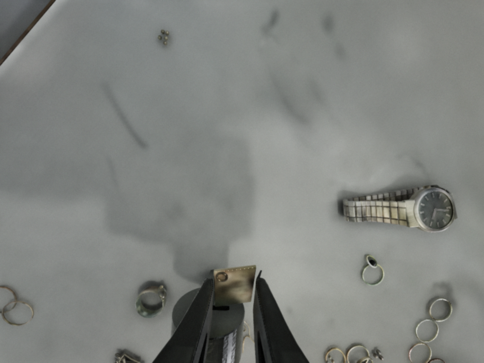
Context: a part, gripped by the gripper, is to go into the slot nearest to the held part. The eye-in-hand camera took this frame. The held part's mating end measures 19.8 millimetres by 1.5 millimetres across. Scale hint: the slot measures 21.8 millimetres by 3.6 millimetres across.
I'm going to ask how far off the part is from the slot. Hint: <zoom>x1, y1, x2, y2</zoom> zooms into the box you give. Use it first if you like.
<zoom>150, 180, 310, 340</zoom>
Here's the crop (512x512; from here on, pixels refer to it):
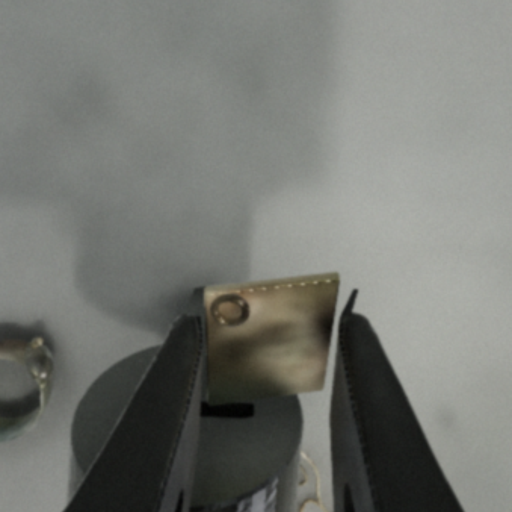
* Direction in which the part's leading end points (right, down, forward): [-0.01, 0.86, 0.52]
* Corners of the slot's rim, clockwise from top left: (129, 399), (254, 403), (254, 418), (125, 414)
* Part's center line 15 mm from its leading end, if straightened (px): (273, 306)
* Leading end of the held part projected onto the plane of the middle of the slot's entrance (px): (263, 438)
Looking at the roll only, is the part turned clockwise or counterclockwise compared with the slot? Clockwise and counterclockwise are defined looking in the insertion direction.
Counterclockwise
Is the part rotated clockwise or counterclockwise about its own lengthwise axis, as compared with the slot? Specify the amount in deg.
Counterclockwise, 7°
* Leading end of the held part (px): (266, 395)
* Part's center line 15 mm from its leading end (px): (265, 343)
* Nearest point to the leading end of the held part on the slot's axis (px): (194, 367)
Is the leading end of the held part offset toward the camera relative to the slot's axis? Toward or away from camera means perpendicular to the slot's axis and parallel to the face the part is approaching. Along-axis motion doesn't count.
Yes
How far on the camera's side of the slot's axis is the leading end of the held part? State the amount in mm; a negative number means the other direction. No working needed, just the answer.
6.2
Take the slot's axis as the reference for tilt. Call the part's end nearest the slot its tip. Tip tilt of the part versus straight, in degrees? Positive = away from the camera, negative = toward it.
+28°
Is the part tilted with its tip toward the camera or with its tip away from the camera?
It's tilted 28° with its tip away from the camera.
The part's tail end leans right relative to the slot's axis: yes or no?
No
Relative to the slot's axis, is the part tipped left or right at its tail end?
Left
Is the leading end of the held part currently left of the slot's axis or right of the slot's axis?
Right
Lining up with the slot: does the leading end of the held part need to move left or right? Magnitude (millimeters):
Left, 12.5 mm
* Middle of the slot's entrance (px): (191, 408)
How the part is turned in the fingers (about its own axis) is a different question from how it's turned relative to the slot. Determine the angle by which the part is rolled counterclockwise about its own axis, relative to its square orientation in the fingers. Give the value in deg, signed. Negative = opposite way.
10
